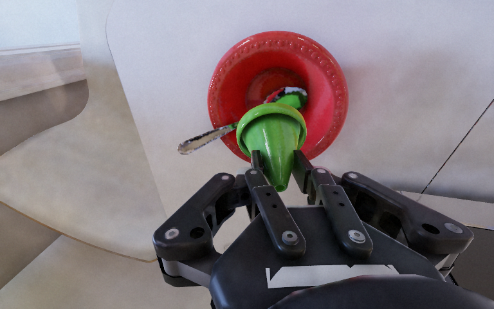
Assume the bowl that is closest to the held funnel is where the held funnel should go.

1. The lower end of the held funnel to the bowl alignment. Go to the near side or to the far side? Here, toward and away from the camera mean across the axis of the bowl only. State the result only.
Near side
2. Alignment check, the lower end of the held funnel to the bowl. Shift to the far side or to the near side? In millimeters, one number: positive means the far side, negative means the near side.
-10.3
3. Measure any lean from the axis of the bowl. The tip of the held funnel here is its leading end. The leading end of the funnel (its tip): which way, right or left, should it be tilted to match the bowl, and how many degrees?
Right, 15°
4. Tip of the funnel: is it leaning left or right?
Left.
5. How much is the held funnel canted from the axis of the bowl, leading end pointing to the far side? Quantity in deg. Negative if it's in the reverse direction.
-10
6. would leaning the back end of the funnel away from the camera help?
no
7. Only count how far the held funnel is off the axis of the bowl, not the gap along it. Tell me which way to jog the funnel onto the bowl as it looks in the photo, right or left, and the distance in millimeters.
Left, 3.1 millimeters
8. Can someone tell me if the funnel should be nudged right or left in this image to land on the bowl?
It should be nudged left.
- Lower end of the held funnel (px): (270, 131)
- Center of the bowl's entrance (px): (271, 115)
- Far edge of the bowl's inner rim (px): (259, 163)
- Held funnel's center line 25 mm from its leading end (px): (273, 148)
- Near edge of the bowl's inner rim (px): (289, 44)
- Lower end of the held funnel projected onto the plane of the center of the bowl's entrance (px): (272, 124)
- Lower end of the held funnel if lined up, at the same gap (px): (269, 122)
